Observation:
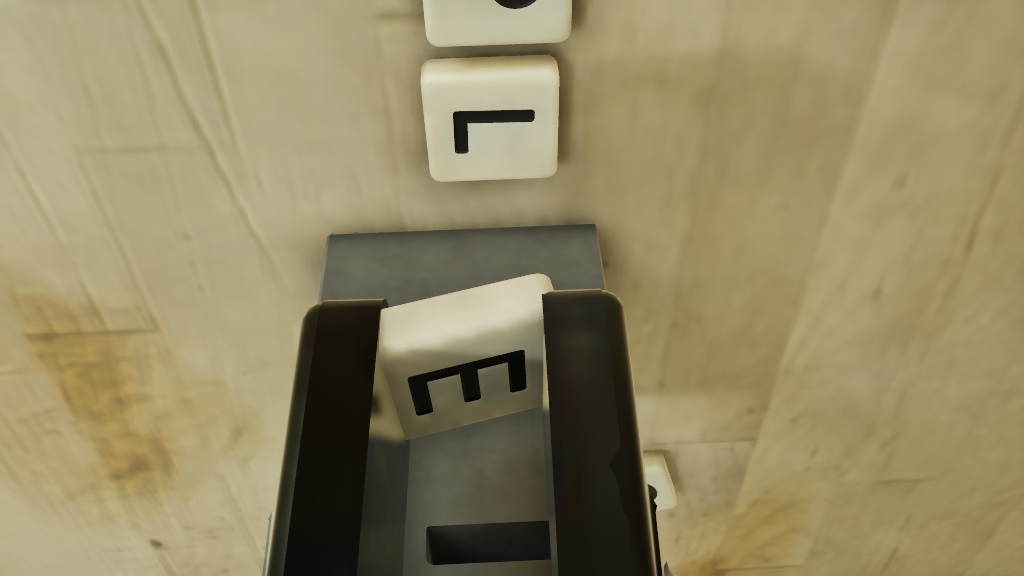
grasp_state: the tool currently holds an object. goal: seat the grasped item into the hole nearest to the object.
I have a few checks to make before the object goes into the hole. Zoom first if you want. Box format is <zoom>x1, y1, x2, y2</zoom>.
<zoom>330, 140, 750, 560</zoom>
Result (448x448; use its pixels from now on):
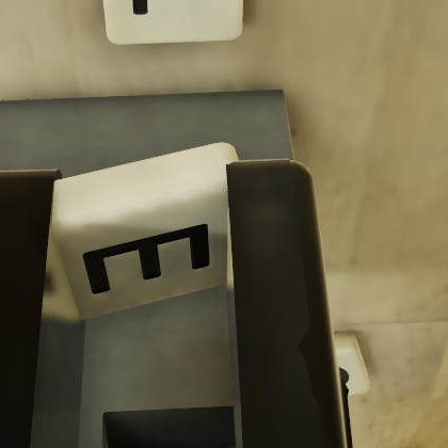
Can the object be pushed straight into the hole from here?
Not yet. Swing the object's rear end 9° away from the camera, pivoting on its leading end. Roll it 12° clockwise, as seen from its rear end. Move the object 3.4 mm right and 3.3 mm towards the camera. Then push it straight in.
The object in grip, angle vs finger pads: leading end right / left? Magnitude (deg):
0°
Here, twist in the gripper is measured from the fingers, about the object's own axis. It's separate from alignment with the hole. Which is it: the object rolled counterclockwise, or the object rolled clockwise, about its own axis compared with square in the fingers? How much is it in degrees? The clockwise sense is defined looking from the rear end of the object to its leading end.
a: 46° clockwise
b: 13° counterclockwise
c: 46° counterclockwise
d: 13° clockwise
b
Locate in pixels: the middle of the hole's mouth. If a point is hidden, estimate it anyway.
[188, 428]
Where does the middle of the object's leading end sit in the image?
[147, 286]
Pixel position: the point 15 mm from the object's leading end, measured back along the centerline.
[135, 208]
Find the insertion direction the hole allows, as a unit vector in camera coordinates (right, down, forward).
[0.01, 0.69, 0.73]
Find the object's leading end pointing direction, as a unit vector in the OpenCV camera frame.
[0.03, 0.56, 0.83]
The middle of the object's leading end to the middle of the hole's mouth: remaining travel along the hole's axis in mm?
23.3 mm
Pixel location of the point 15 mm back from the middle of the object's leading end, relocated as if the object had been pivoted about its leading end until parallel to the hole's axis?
[138, 185]
